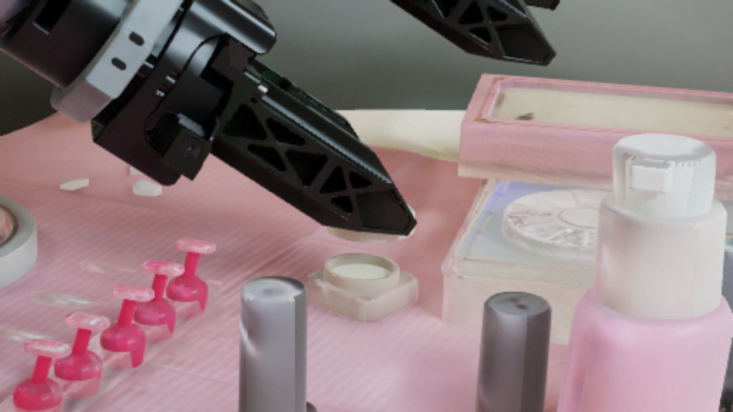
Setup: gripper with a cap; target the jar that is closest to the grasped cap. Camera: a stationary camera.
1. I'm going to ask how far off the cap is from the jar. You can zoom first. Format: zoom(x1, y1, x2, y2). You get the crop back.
zoom(310, 160, 460, 310)
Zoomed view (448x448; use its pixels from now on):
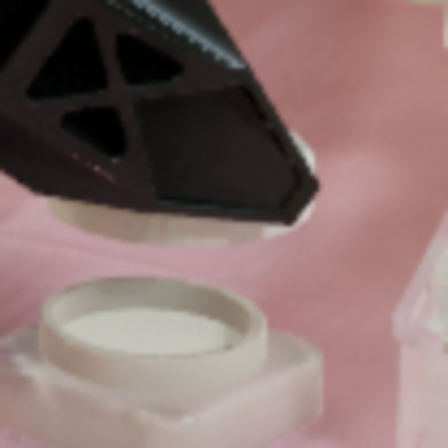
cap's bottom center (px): (177, 202)
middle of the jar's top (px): (154, 315)
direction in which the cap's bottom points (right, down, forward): [-0.01, 0.95, 0.31]
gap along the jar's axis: 10 mm
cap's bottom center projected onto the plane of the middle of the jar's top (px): (174, 288)
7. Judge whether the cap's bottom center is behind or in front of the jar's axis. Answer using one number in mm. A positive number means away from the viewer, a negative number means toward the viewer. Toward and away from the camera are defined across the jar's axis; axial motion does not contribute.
8
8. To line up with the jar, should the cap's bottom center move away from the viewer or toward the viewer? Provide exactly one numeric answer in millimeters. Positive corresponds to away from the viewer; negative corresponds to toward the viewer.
-8
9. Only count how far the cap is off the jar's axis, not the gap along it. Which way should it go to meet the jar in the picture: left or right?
Left
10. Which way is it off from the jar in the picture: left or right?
Right
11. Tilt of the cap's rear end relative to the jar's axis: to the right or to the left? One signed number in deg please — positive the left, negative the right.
1
